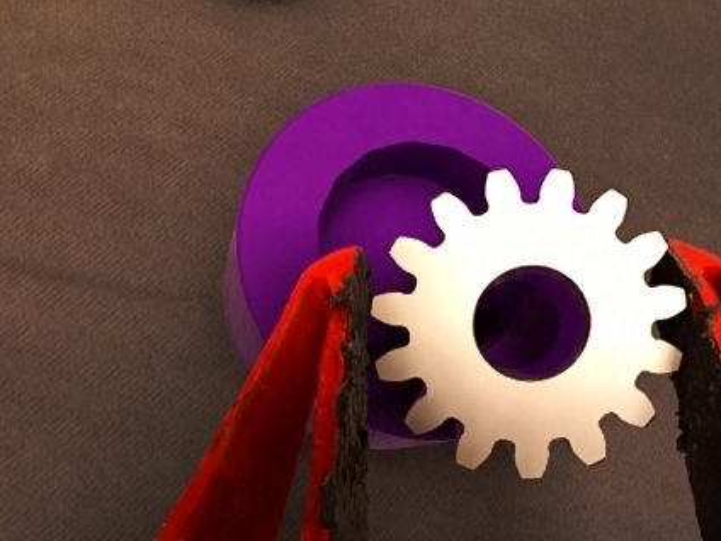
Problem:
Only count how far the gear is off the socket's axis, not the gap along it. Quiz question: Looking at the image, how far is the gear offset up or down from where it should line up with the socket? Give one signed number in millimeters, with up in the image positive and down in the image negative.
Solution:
-16.9 mm
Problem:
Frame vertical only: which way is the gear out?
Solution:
Toward the bottom
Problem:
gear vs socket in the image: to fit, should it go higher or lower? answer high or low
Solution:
high
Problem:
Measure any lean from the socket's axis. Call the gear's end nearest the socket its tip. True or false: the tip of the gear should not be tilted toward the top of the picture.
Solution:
True
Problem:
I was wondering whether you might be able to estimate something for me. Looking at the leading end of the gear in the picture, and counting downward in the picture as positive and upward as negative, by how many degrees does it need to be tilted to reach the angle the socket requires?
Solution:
+12.7°
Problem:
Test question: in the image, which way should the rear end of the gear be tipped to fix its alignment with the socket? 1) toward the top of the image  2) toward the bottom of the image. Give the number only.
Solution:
1
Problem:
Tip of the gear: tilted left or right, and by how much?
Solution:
Right by 21.0°
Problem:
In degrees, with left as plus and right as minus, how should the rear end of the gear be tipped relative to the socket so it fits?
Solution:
-21.0°
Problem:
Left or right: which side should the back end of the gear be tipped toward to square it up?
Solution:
Right
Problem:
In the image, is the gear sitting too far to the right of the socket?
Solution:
Yes
